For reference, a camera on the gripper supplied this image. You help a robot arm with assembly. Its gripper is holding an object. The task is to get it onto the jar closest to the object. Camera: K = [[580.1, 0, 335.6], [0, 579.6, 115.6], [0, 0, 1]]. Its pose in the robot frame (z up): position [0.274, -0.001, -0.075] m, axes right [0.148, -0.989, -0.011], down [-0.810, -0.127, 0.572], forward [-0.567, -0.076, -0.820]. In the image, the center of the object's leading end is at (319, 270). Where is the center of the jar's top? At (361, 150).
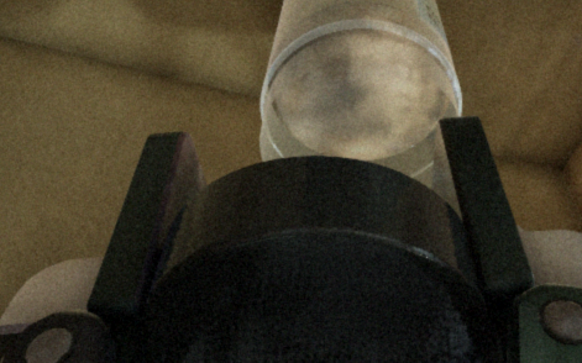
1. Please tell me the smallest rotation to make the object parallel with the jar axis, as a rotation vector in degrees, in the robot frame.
[0, 1, 0]

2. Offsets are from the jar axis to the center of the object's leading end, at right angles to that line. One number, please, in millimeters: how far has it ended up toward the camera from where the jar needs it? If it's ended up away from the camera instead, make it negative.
+2.3 mm

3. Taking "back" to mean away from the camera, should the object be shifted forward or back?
back

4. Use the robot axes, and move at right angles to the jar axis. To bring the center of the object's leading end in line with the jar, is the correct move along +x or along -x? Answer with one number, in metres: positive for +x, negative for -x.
-0.0012

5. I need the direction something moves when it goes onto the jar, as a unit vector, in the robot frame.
[0.00, 0.00, -1.00]

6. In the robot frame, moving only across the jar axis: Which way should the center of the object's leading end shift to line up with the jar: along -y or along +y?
-y

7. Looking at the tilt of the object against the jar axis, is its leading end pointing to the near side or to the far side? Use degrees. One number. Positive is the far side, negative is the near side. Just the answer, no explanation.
-1

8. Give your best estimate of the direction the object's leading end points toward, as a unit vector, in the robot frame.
[0.02, 0.01, -1.00]
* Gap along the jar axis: 0.0314 m
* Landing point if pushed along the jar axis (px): (324, 140)
